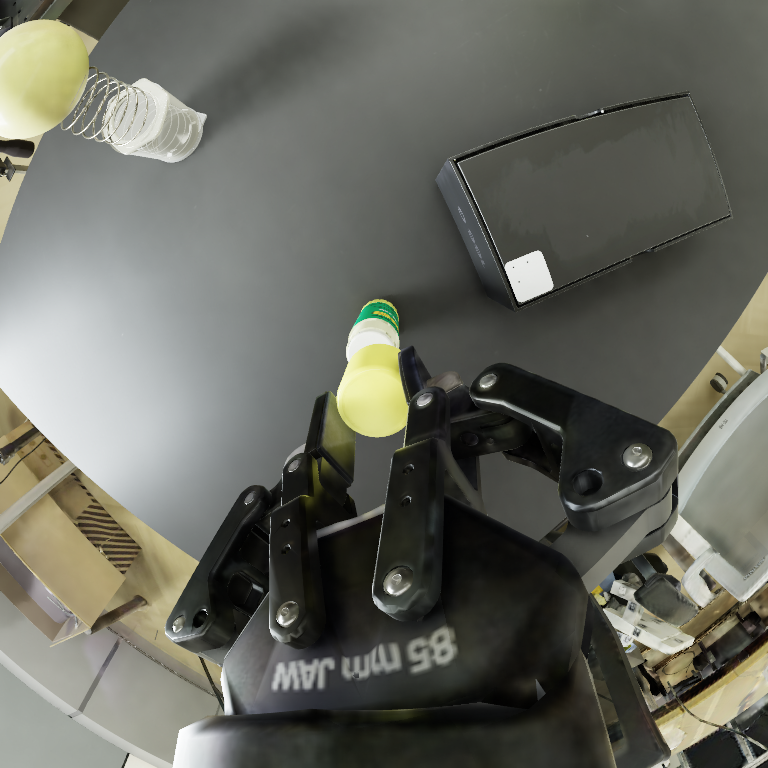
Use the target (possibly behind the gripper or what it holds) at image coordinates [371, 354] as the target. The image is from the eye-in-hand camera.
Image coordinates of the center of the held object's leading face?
x=380, y=376
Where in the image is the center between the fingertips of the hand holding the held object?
x=375, y=388
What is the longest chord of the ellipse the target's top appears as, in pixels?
48 px
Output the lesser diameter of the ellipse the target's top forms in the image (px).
46 px
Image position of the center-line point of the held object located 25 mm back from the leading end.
x=376, y=399
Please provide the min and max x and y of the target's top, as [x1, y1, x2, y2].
[347, 331, 395, 377]
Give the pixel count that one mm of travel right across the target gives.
1.9
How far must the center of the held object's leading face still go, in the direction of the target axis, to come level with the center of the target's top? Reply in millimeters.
28.3 mm
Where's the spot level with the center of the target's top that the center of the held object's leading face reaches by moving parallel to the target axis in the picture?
x=382, y=359
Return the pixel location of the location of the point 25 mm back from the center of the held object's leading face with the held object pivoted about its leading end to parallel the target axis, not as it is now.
x=377, y=396
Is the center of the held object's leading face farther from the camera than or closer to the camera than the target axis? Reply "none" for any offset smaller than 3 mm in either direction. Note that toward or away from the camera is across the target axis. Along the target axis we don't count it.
none
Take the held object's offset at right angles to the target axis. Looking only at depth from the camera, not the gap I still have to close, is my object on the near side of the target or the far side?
It's on the far side.
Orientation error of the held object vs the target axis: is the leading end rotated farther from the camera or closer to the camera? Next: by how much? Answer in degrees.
Closer, 3 deg
